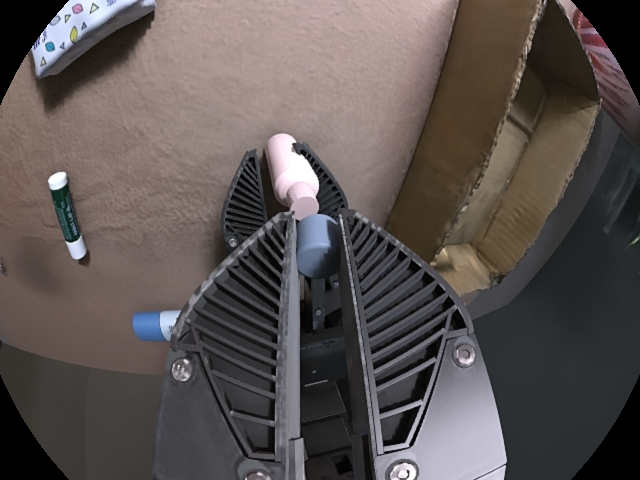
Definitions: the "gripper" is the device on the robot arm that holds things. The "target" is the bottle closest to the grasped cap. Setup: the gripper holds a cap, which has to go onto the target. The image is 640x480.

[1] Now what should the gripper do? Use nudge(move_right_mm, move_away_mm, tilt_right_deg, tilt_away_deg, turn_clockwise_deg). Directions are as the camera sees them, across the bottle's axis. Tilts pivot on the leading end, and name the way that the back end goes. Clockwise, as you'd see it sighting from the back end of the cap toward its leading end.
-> nudge(-1.2, 1.6, 12, 5, 0)

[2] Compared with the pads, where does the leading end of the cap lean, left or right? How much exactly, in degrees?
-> 0 degrees

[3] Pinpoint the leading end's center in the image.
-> x=317, y=231

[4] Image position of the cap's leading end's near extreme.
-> x=310, y=213

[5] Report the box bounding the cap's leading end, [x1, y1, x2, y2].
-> [294, 212, 339, 247]

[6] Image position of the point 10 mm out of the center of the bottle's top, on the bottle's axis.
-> x=310, y=224

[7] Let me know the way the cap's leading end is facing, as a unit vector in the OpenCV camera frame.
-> [-0.04, -0.66, 0.75]

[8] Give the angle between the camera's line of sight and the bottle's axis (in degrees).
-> 37 degrees

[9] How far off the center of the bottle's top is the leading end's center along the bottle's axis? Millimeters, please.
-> 16 mm

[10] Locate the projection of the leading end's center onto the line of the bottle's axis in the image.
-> x=315, y=235

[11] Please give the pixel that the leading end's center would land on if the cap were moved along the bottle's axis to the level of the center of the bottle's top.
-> x=306, y=204
